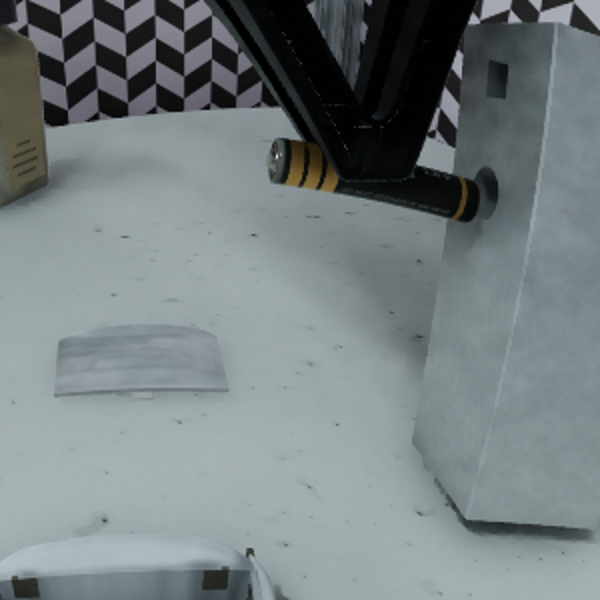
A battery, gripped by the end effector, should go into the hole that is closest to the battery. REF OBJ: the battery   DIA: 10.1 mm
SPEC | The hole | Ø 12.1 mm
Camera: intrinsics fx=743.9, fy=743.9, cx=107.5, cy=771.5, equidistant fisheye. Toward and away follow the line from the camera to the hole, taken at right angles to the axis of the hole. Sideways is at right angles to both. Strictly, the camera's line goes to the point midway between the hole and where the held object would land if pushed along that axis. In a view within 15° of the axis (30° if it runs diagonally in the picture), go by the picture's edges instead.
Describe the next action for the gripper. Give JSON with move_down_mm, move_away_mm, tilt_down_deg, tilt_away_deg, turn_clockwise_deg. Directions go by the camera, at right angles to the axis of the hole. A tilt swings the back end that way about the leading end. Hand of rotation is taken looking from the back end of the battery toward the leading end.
{"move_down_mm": -2.6, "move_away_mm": -1.2, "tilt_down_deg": 5, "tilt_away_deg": 0, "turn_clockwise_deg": 0}
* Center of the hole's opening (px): (484, 193)
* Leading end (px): (472, 202)
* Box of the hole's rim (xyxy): [471, 166, 498, 220]
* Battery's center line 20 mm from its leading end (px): (384, 180)
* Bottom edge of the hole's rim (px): (482, 220)
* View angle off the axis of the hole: 63°
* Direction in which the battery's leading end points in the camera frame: [1.00, 0.02, 0.03]
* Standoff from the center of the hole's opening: 2.0 mm
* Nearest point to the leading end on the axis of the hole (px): (476, 191)
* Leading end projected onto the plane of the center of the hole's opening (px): (481, 204)
